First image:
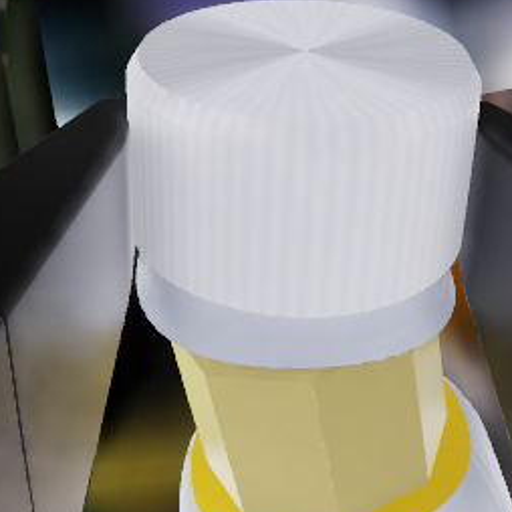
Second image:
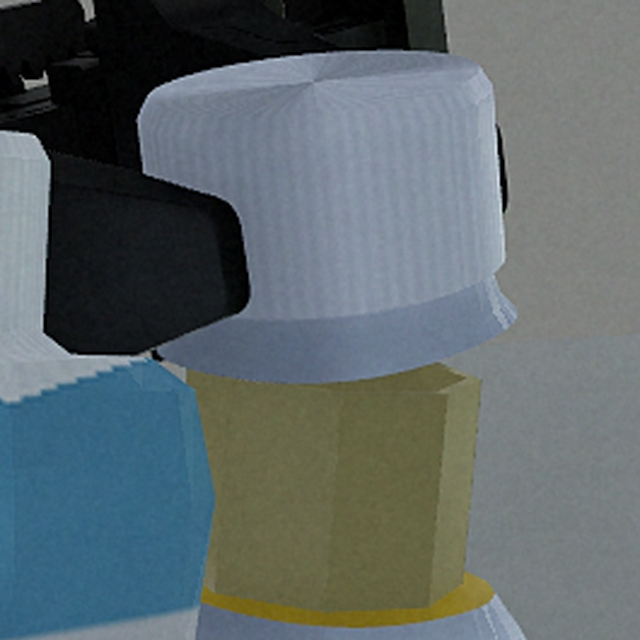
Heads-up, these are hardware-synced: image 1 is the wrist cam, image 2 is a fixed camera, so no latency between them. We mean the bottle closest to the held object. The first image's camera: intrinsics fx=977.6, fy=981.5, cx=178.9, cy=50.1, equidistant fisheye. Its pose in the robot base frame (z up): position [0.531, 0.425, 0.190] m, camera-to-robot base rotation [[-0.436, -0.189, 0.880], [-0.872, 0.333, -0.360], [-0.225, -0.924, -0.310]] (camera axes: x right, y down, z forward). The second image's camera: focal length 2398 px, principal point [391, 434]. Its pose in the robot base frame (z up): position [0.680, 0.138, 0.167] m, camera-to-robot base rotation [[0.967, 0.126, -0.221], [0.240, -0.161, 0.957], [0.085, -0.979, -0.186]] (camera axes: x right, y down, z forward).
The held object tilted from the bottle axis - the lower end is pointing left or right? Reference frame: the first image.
Left
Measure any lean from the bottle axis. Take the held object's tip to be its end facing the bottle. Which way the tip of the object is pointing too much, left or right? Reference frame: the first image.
It points too much to the left.
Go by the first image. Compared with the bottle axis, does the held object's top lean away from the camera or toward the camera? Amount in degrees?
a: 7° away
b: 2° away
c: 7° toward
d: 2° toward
d
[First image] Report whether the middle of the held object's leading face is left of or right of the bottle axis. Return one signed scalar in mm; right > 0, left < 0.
0
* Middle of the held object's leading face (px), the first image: [294, 268]
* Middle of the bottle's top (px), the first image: [298, 299]
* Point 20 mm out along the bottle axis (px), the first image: [266, 147]
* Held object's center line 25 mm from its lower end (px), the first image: [304, 63]
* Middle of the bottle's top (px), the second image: [335, 368]
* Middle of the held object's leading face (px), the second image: [337, 328]
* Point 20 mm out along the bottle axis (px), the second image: [350, 180]
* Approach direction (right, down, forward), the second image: [-0.09, 0.98, 0.19]
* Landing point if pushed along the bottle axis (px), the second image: [333, 368]
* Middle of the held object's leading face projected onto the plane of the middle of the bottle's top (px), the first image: [301, 299]
